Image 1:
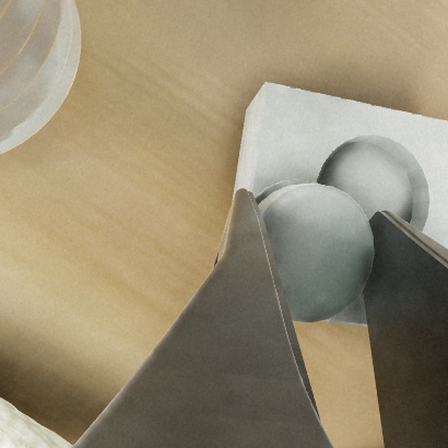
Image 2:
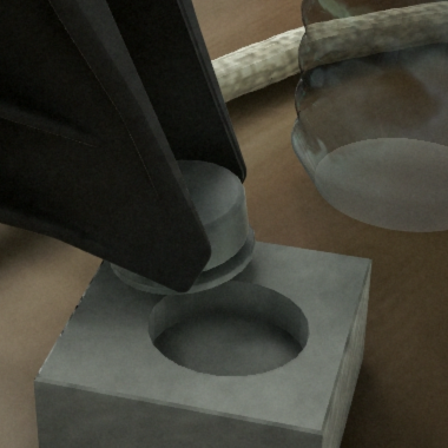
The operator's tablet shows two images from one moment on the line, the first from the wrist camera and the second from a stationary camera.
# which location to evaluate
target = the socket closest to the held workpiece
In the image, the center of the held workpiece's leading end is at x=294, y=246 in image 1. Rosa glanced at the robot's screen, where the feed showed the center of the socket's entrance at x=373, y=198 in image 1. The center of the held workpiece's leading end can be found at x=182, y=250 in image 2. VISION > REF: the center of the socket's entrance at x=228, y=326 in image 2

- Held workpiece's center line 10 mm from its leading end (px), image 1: x=309, y=252
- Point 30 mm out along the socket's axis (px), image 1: x=438, y=184
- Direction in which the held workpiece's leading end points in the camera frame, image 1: [-0.27, -0.06, 0.96]
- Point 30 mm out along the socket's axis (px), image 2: x=231, y=197
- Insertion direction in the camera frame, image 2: [0.01, 0.85, 0.53]
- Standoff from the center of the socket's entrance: 2.6 mm
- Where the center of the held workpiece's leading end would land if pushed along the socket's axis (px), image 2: x=182, y=260
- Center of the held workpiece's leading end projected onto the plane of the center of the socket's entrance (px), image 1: x=291, y=246
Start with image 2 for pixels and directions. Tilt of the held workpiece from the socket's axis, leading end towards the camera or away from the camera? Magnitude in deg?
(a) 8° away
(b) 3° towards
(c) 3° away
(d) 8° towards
c
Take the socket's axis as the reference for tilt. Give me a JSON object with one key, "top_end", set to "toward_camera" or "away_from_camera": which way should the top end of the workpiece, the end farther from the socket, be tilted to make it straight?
{"top_end": "away_from_camera"}
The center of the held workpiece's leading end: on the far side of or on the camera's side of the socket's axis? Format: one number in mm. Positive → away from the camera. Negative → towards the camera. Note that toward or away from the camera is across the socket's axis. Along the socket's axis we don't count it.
22.2
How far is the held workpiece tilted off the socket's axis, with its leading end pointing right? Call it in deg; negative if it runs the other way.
8
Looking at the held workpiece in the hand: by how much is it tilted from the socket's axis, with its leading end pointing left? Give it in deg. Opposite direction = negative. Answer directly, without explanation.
-8
